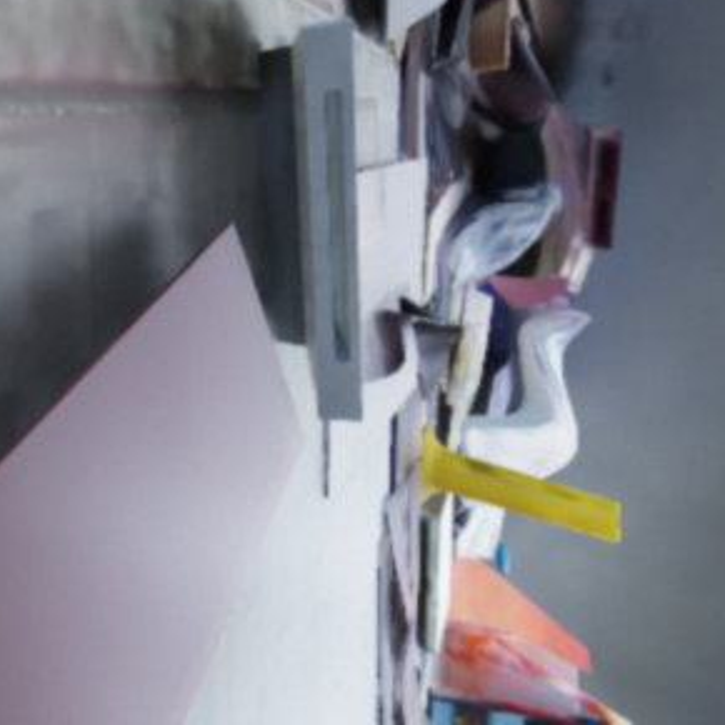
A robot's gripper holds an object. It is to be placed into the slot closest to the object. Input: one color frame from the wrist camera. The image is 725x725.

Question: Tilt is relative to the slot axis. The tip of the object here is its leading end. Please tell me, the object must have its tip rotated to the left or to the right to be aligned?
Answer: To the left.
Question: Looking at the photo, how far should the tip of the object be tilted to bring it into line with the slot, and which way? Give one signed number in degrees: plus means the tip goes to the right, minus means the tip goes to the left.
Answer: -23°
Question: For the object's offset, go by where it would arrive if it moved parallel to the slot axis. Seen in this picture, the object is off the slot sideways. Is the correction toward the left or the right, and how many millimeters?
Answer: Toward the right, 21 mm
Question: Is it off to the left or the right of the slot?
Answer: left
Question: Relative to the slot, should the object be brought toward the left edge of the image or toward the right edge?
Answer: It should be brought toward the right edge.
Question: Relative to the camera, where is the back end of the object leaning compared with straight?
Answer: Away from the camera
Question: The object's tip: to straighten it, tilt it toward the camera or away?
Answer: Away, by 9°.
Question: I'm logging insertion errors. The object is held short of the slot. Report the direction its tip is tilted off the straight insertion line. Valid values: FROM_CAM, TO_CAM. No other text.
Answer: TO_CAM
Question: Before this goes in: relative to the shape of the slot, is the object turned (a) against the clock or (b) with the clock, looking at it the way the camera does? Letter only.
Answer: a
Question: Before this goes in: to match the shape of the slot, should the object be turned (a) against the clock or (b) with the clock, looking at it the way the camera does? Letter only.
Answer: b
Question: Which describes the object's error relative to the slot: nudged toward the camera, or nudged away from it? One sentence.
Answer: It's nudged away from the camera.
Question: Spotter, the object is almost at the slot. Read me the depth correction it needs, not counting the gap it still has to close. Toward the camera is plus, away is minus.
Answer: +22 mm
